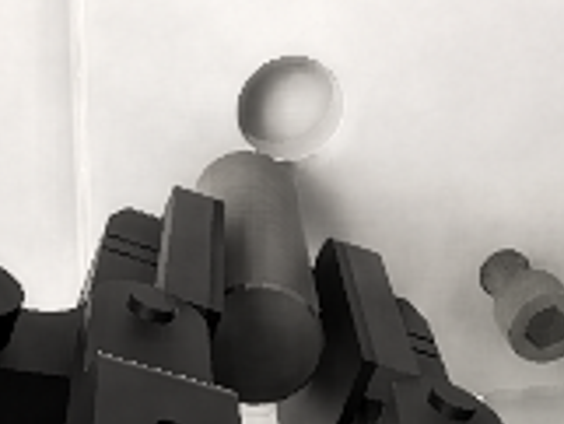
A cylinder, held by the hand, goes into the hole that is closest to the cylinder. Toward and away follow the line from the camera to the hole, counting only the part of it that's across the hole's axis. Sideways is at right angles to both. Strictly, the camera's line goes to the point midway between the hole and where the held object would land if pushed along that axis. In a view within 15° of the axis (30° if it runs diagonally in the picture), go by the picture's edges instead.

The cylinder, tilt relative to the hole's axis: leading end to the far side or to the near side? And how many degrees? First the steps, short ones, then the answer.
Leading end at [245, 199]
30 mm back along its center line: [251, 279]
If it were straight, that would be at [284, 288]
The difference has a component of 21.7 px to the near side
At about 6.72 px/mm, that's 21.7 / 6.72 = 3.2 mm
Its tail end leans asin(3.2 / 30) = 6° that way, so its leading end points to the far side
Answer: Far side, 6°
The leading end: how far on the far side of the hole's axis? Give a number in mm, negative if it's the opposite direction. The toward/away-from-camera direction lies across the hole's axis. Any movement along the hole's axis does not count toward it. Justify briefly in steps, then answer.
Leading end at [245, 199], hole at [290, 108]
Gap along the axis ≈ 9.6 mm
Pushed straight in, it lands at [234, 175]
Its miss has a component of 33.4 px to the far side
Scale that way ≈ 5.78 px/mm
Offset = 33.4 / 5.78 = 5.8 mm
Answer: 5.8
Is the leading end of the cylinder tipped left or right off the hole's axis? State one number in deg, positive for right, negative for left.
6
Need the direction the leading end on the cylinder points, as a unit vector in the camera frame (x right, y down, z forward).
[-0.04, -0.25, 0.97]
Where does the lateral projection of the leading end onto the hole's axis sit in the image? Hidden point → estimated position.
[303, 129]
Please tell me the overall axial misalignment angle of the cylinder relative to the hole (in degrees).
9°
